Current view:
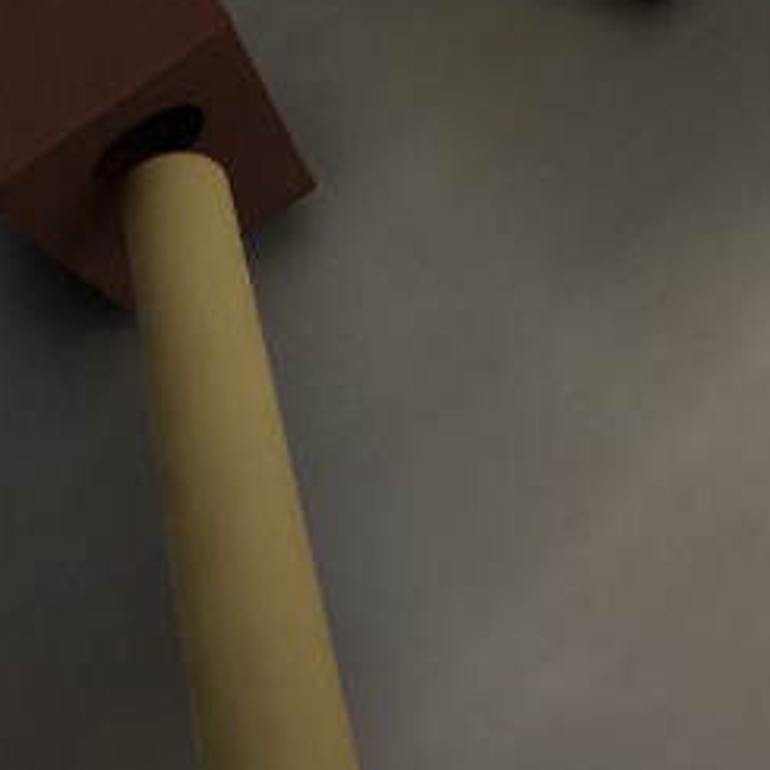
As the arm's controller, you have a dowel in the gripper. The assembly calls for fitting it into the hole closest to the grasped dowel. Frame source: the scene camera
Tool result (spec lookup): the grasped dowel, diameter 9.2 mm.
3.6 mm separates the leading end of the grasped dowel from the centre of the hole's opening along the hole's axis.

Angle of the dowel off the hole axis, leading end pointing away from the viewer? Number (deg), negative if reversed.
15
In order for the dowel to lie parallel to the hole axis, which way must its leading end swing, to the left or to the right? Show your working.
Leading end at (172, 181)
30 mm back along its center line: (243, 577)
If it were straight, that would be at (396, 537)
The difference has a component of 147.2 px to the left
At about 15.07 px/mm, that's 147.2 / 15.07 = 9.8 mm
Its rear end leans asin(9.8 / 30) = 19° that way, so its leading end points to the right
So: Left
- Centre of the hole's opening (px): (148, 149)
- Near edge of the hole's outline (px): (133, 125)
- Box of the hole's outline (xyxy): [89, 104, 204, 192]
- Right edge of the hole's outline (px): (204, 112)
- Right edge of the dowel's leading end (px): (223, 165)
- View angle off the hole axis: 67°
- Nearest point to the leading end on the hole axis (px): (169, 183)
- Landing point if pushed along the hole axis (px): (151, 147)
